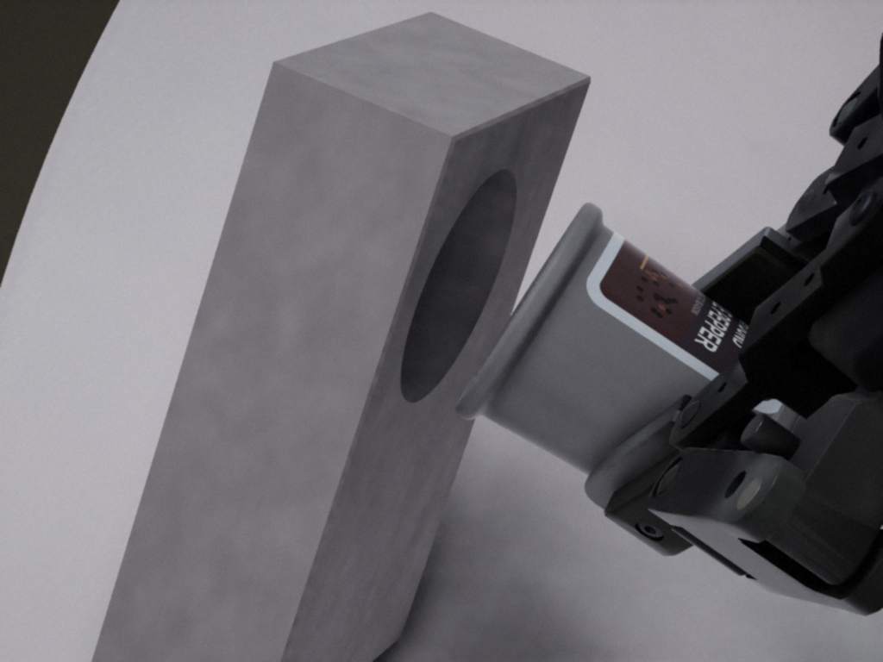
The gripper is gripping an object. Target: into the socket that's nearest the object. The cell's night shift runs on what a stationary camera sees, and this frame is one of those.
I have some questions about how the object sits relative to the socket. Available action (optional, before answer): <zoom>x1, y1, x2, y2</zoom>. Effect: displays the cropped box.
<zoom>340, 30, 750, 440</zoom>
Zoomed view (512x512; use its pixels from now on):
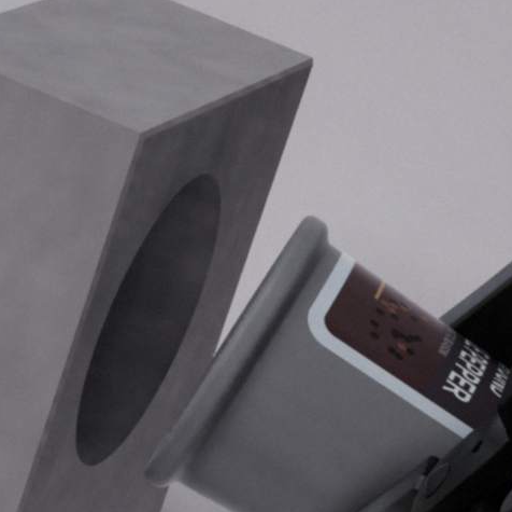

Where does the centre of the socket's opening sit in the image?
(149, 320)

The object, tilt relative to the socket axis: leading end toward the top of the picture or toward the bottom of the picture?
up

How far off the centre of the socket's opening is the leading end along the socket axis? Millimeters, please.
11.9 mm

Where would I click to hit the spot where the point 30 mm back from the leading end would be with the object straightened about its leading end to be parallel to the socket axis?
(411, 424)

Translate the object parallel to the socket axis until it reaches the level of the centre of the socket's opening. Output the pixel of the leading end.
(148, 310)

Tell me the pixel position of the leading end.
(222, 342)

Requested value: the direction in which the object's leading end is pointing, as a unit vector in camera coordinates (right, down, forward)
[-0.84, -0.55, 0.00]

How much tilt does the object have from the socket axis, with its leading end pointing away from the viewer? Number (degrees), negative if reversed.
-15

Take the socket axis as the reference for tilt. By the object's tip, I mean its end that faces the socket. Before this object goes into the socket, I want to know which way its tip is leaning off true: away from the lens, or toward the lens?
Toward the lens

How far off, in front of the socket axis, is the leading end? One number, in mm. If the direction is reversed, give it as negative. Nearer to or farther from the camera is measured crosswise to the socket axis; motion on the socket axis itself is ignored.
2.8

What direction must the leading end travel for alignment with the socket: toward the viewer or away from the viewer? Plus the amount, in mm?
away, 2.8 mm

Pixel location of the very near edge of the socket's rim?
(111, 304)

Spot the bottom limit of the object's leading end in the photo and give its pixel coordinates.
(136, 473)
